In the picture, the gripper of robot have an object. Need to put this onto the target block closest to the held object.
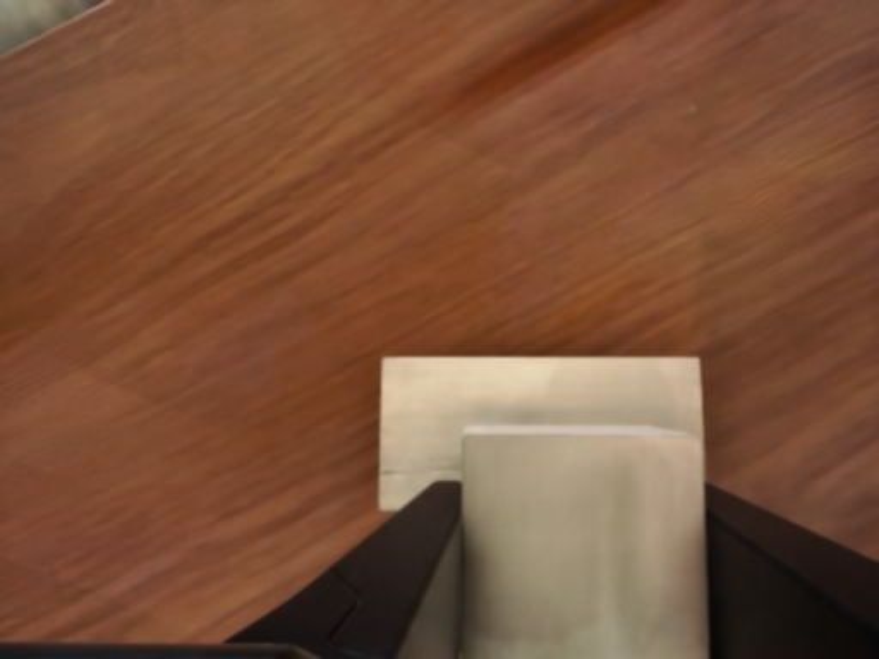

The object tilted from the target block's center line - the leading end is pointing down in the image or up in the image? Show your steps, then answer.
Leading end at [557, 518]
20 mm back along its center line: [574, 542]
If it were straight, that would be at [567, 529]
The difference has a component of 13.6 px down in the image
At about 7.85 px/mm, that's 13.6 / 7.85 = 1.7 mm
Its tail end leans asin(1.7 / 20) = 5° that way, so its leading end points up in the image
Final answer: up
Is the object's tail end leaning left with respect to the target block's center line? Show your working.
Leading end at [557, 518]
20 mm back along its center line: [574, 542]
If it were straight, that would be at [567, 529]
The difference has a component of 6.3 px right
At about 7.69 px/mm, that's 6.3 / 7.69 = 0.8 mm
Its tail end leans asin(0.8 / 20) = 2° that way, so its leading end points left
Final answer: no
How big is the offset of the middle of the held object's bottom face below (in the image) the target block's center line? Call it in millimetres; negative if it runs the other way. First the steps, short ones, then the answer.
Leading end at [557, 518], target block at [538, 433]
Gap along the axis ≈ 20.5 mm
Pushed straight on, it lands at [550, 511]
Its miss has a component of 77.4 px down in the image
Scale that way ≈ 5.48 px/mm
Offset = 77.4 / 5.48 = 14.1 mm
Final answer: 14.1
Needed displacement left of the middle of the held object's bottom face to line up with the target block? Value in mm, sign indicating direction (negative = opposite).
1.8
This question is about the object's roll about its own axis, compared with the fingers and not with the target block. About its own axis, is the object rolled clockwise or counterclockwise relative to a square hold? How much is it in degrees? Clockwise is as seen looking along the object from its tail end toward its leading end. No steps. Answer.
0°
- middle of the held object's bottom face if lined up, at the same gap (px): [544, 428]
